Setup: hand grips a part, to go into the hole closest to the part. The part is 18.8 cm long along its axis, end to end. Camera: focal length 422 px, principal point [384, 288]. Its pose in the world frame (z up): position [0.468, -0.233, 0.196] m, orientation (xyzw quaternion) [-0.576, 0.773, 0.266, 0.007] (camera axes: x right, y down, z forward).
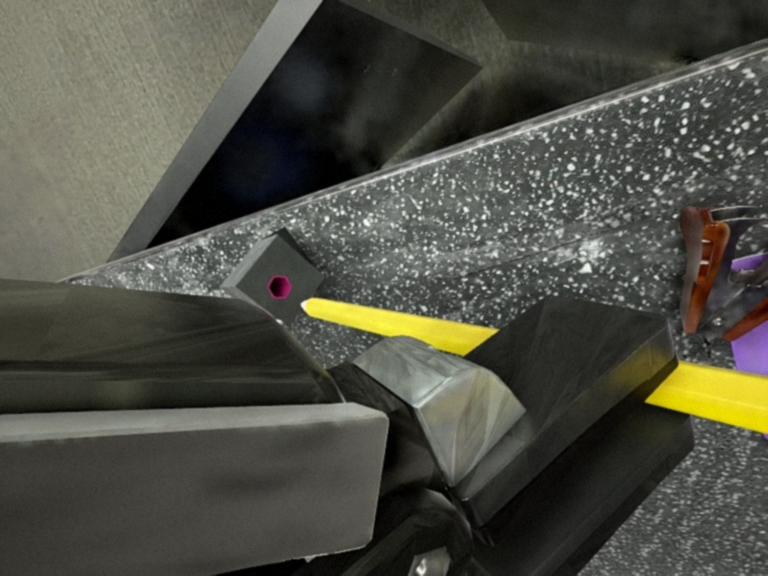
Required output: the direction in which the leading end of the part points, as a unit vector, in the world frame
[0.01, 0.85, -0.53]
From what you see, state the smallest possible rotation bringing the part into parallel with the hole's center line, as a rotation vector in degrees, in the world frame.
[0, 3, 4]
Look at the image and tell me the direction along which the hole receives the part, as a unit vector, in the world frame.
[-0.07, 0.84, -0.53]
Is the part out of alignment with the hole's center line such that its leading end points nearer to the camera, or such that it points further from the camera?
Nearer
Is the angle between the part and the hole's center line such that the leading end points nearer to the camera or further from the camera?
Nearer
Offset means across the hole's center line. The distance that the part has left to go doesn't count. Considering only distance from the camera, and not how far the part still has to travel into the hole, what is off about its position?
It is too close to the camera
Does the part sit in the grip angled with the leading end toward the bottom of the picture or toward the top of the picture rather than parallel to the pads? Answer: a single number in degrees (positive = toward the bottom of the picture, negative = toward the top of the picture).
0
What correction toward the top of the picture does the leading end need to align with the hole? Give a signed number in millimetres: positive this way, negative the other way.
6.9
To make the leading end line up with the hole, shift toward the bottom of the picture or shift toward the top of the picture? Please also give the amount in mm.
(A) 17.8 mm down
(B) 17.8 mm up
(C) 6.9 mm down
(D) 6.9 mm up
D
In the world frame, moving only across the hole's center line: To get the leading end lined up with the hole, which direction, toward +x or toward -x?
+x
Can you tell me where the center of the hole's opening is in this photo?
[279, 287]
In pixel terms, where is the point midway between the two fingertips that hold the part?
[618, 365]
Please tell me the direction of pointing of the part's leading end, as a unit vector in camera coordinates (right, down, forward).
[-0.58, -0.06, 0.81]
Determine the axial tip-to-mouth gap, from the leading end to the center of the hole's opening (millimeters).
27.1
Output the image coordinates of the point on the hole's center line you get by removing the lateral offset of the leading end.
[304, 285]
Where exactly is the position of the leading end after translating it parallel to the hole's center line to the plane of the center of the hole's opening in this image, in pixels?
[275, 302]
